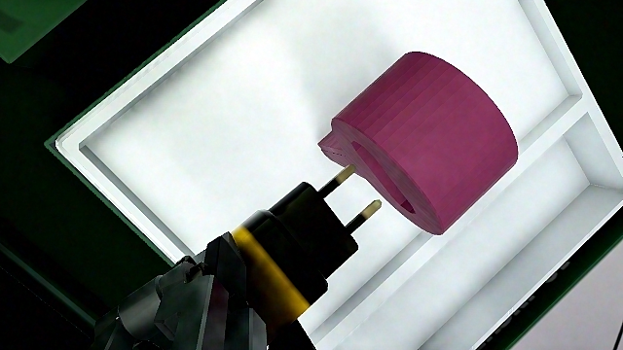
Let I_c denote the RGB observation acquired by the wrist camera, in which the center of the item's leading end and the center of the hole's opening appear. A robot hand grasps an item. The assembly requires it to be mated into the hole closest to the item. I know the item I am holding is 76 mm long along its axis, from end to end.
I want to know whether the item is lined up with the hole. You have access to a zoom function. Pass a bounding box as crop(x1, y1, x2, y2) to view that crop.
crop(230, 80, 470, 320)
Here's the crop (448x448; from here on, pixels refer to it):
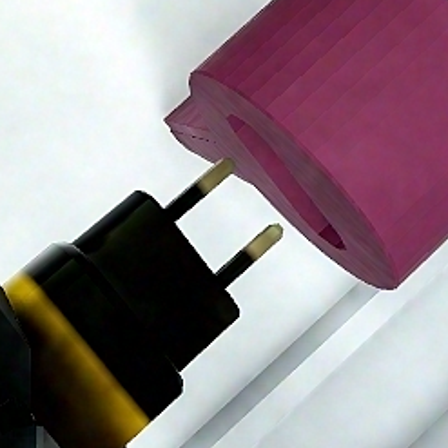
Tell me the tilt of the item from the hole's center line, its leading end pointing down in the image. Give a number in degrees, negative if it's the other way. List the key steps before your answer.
Leading end at (256, 194)
50 mm back along its center line: (75, 352)
If it were straight, that would be at (80, 356)
The difference has a component of 6.0 px up in the image
At about 4.95 px/mm, that's 6.0 / 4.95 = 1.2 mm
Its rear end leans asin(1.2 / 50) = 1° that way, so its leading end points down in the image
=> 1
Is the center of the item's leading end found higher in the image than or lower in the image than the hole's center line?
higher
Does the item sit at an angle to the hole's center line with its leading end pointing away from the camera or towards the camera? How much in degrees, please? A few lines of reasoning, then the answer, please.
If it were straight, the item would be seen about 80° from end-on
It's seen about 73° from end-on
Its rear end leans 80 - 73 = 7° towards the camera, so its leading end points away from the camera
=> 7 degrees away
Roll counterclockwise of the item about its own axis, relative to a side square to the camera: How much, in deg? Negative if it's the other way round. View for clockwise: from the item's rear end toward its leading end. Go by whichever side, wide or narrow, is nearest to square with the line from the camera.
-18
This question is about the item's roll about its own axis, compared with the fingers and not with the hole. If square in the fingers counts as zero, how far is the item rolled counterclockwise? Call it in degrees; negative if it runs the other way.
6
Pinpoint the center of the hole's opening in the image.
(286, 183)
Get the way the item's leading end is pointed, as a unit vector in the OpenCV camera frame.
[0.75, -0.63, 0.22]
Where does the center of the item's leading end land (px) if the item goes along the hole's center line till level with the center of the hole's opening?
(277, 174)
